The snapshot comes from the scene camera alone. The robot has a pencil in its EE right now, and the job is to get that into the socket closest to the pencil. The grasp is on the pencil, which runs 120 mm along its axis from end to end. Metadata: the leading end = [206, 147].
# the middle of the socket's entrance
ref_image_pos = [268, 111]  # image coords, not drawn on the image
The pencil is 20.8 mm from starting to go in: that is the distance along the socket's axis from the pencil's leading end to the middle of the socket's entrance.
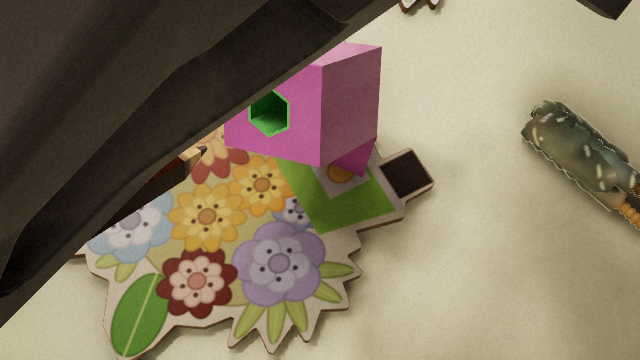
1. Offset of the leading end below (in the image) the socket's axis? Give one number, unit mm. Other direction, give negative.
2.3
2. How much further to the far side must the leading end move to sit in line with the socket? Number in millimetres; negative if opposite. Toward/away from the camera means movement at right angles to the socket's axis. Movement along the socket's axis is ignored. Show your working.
Leading end at [206, 147], socket at [268, 111]
Gap along the axis ≈ 20.8 mm
Pushed straight in, it lands at [262, 124]
Its miss has a component of 11.0 px to the far side
Scale that way ≈ 3.28 px/mm
Offset = 11.0 / 3.28 = 3.4 mm
=> -3.4
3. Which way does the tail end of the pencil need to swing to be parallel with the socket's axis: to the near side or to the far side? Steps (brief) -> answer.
Leading end at [206, 147]
10 mm back along its center line: [182, 161]
If it were straight, that would be at [174, 160]
The difference has a component of 5.8 px to the near side
At about 3.45 px/mm, that's 5.8 / 3.45 = 1.7 mm
Its tail end leans asin(1.7 / 10) = 10° that way, so its leading end points to the far side
=> far side
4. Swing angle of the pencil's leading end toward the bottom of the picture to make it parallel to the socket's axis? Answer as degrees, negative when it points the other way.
4
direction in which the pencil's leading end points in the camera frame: [0.34, -0.33, 0.88]
